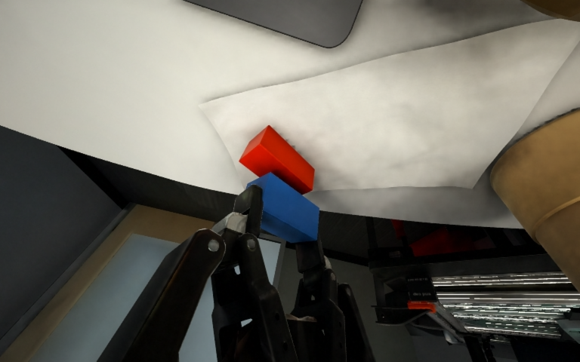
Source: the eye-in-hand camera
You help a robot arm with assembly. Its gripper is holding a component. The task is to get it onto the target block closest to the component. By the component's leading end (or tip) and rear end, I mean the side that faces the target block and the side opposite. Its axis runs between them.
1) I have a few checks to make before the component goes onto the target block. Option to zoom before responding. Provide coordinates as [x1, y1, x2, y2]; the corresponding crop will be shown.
[210, 100, 360, 250]
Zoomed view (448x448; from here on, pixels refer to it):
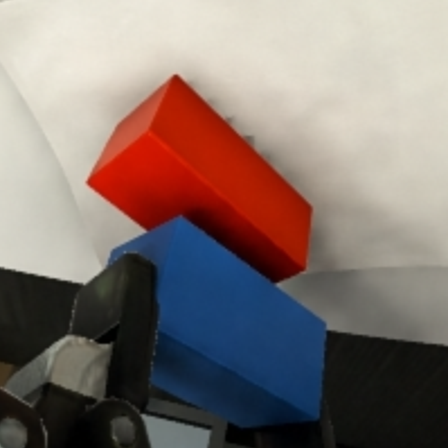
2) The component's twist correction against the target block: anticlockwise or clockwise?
The twist correction is anticlockwise.
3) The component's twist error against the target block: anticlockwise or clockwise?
The twist error is clockwise.
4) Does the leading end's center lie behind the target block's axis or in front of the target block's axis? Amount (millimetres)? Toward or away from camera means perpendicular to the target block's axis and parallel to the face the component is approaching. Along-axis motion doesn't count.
11 mm behind
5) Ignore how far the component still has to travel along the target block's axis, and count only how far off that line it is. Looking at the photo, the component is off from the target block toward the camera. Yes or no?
No
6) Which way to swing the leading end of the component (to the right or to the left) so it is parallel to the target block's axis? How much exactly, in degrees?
2° right
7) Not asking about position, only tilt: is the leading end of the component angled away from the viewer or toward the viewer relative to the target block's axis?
Toward
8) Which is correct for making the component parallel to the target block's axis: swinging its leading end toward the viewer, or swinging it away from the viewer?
Away
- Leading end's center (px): [224, 286]
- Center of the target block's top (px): [199, 229]
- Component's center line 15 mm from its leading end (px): [214, 336]
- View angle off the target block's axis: 48°
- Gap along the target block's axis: 8 mm
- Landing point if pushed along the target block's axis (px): [229, 264]
